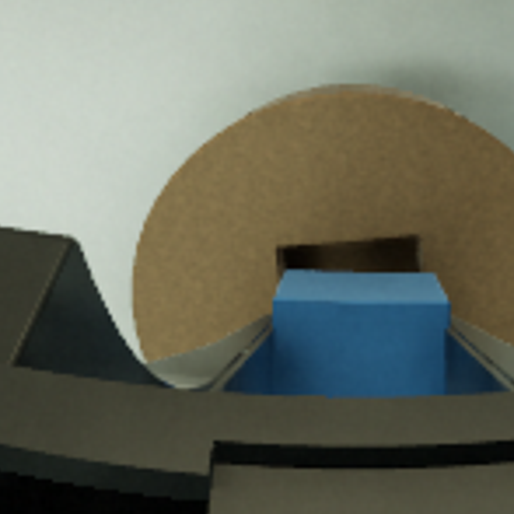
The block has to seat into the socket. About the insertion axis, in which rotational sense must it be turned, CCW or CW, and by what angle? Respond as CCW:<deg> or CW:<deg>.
CCW:7

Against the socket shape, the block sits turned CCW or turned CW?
CW

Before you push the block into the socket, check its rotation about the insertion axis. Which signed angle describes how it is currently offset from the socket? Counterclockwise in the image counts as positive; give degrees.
-7°

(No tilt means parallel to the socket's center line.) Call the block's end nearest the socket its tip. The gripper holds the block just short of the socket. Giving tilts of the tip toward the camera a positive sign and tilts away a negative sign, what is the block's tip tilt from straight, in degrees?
-5°

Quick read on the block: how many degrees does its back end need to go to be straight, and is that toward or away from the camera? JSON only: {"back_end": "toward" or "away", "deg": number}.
{"back_end": "away", "deg": 5}

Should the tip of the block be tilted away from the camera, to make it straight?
No

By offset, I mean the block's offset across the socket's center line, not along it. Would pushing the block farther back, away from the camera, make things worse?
Yes

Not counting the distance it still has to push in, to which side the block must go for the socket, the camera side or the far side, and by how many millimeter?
To the camera side, 3.2 mm.
